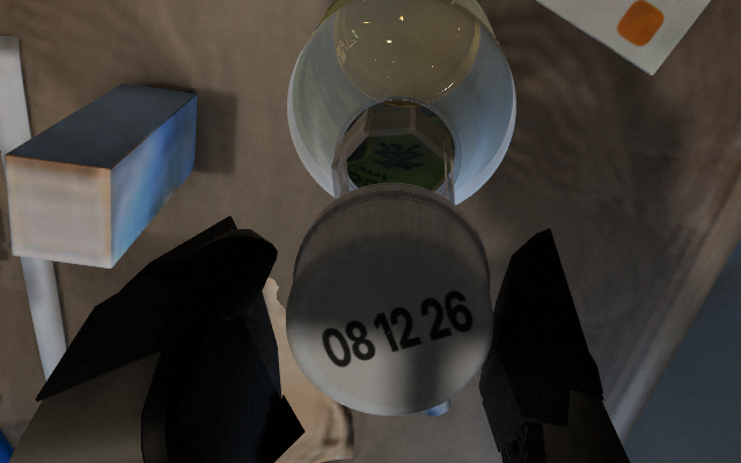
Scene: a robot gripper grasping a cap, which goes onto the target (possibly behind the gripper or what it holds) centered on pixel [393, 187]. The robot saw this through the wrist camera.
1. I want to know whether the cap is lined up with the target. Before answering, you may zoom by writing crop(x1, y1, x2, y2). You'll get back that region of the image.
crop(220, 50, 600, 430)
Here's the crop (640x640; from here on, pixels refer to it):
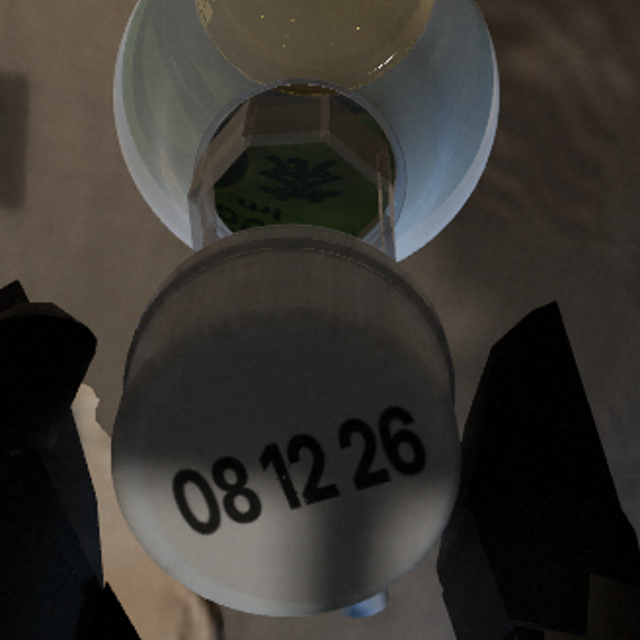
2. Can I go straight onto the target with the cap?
Not yet. Tilt the cap's rear end 3° away from the viewer, pivoting on its leading end. Move the cap 3 mm toward the viewer. Then guide it straight on.
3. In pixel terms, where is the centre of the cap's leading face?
[290, 372]
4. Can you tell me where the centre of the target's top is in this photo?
[291, 232]
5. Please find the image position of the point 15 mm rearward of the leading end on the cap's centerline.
[286, 442]
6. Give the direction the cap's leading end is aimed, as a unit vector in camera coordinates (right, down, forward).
[0.05, -0.37, 0.93]
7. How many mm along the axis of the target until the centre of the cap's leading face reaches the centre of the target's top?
31 mm
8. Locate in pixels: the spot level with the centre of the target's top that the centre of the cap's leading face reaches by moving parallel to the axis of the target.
[296, 255]
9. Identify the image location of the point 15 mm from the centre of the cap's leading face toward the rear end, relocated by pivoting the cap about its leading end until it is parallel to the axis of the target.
[285, 451]
